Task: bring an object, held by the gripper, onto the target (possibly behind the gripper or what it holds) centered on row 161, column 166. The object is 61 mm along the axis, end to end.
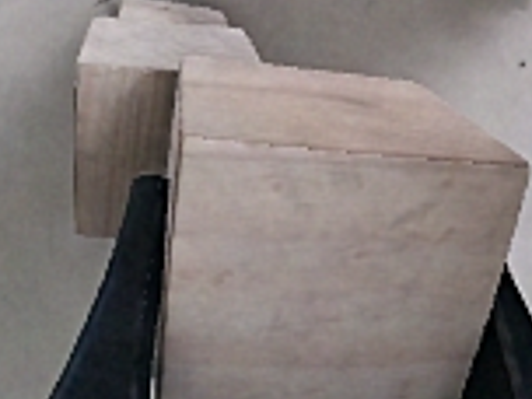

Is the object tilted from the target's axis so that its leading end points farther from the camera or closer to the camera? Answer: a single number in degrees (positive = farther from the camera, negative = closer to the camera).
+6
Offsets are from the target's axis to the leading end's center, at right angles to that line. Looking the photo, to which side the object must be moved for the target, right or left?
Left
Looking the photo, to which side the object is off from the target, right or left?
Right
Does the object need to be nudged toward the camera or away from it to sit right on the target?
Toward it
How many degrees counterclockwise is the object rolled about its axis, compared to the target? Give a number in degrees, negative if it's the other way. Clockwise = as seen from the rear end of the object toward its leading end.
-2
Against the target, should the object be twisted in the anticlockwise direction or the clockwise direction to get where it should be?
anticlockwise
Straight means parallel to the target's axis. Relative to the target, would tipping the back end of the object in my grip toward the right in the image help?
Yes
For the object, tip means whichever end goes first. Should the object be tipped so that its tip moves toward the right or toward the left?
Its tip should move toward the left.
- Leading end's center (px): (284, 181)
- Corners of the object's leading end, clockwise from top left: (179, 52), (417, 81), (373, 285), (157, 273)
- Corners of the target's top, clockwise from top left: (75, 62), (271, 77), (249, 244), (73, 238)
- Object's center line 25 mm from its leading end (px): (302, 224)
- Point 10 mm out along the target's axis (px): (168, 180)
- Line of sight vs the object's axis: 24°
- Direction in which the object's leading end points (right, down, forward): [-0.21, -0.24, 0.95]
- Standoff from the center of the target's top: 6.8 mm
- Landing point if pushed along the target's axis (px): (279, 169)
